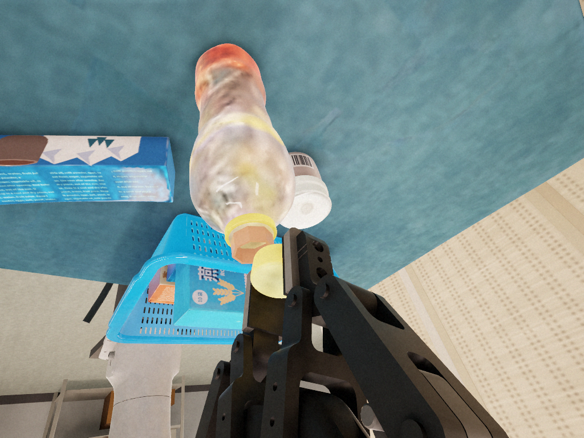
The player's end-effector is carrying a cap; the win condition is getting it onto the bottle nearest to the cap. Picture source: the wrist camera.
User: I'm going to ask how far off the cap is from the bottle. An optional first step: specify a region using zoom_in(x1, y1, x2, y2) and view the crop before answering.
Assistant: zoom_in(200, 160, 380, 340)
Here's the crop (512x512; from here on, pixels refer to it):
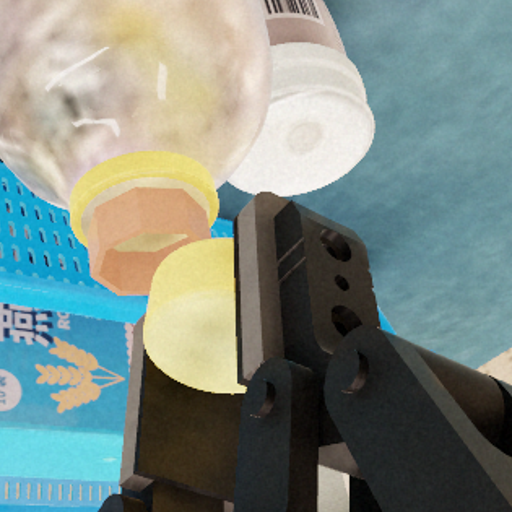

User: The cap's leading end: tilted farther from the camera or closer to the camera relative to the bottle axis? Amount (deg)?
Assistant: farther, 11°

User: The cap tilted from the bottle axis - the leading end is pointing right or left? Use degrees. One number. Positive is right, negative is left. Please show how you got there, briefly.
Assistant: Leading end at (230, 289)
10 mm back along its center line: (226, 331)
If it were straight, that would be at (240, 336)
The difference has a component of 13.0 px left
At about 5.56 px/mm, that's 13.0 / 5.56 = 2.3 mm
Its rear end leans asin(2.3 / 10) = 13° that way, so its leading end points right
=> 13

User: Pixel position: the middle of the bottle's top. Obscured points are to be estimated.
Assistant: (152, 263)

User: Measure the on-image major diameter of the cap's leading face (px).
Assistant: 155 px

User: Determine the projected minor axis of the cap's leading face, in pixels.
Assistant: 104 px

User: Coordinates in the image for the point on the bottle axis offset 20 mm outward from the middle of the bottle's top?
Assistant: (166, 356)

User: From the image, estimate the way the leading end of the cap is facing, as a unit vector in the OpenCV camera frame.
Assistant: [0.04, -0.65, 0.76]

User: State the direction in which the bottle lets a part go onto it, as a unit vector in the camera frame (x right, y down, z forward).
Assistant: [-0.20, -0.76, 0.62]

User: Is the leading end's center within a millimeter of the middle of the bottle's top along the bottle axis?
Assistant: no

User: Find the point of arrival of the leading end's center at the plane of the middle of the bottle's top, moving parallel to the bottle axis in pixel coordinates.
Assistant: (222, 249)
